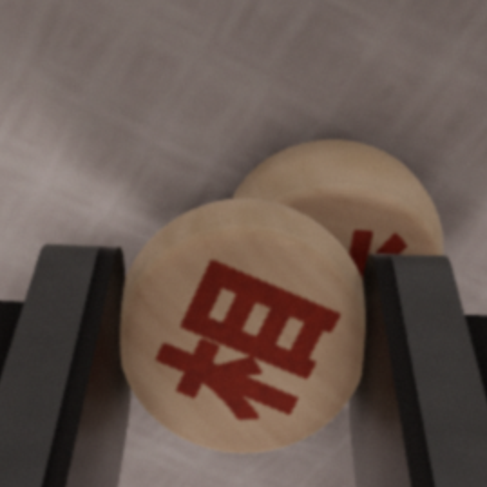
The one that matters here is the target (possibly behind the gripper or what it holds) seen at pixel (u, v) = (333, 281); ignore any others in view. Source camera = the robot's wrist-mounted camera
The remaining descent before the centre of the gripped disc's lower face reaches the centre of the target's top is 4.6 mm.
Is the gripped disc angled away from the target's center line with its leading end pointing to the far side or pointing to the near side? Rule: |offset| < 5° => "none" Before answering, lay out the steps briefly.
If it were straight, the gripped disc would be seen about 40° from end-on
It's seen about 22° from end-on
Its tail end leans 40 - 22 = 18° to the near side, so its leading end points to the far side
Final answer: Far side
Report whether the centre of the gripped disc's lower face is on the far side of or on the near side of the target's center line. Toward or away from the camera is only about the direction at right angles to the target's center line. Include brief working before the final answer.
Leading end at (243, 304), target at (333, 281)
Gap along the axis ≈ 4.6 mm
Pushed straight on, it lands at (243, 276)
Its miss has a component of 9.2 px to the near side
Scale that way ≈ 7.33 px/mm
Offset = 9.2 / 7.33 = 1.3 mm
Final answer: Near side
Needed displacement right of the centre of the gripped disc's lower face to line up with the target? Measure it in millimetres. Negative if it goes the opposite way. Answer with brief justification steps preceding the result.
Leading end at (243, 304), target at (333, 281)
Gap along the axis ≈ 4.6 mm
Pushed straight on, it lands at (243, 276)
Its miss has a component of 89.2 px left
Scale that way ≈ 9.41 px/mm
Offset = 89.2 / 9.41 = 9.5 mm
Final answer: 9.5
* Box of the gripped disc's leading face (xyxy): [129, 194, 357, 406]
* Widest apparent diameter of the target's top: 218 px
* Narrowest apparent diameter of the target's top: 168 px
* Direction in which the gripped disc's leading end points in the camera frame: [0.03, -0.34, 0.94]
